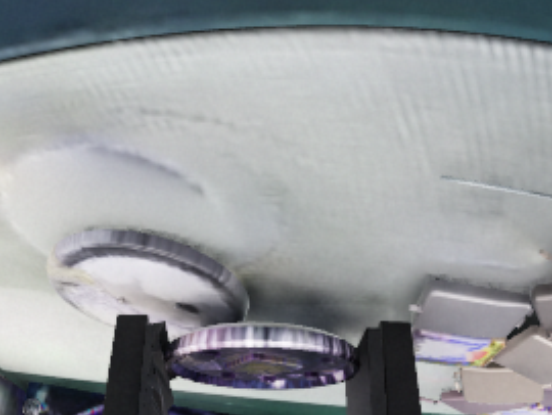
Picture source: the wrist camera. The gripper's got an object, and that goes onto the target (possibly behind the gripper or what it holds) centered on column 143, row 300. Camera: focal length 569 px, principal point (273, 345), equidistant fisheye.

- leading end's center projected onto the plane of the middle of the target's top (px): (267, 313)
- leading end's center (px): (262, 343)
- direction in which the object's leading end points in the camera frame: [0.02, -0.96, 0.26]
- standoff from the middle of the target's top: 8 mm
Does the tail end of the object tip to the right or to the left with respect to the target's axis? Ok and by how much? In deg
right, 8°
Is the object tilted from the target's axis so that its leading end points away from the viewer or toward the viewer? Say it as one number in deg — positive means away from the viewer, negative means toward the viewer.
-6
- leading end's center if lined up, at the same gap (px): (135, 329)
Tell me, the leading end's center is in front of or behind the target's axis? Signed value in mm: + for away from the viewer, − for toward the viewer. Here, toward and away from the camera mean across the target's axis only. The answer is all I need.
-7
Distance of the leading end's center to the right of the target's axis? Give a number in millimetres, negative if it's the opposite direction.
29
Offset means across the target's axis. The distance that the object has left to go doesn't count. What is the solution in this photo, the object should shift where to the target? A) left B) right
A
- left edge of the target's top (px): (45, 280)
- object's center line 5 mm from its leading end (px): (262, 365)
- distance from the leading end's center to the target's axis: 30 mm
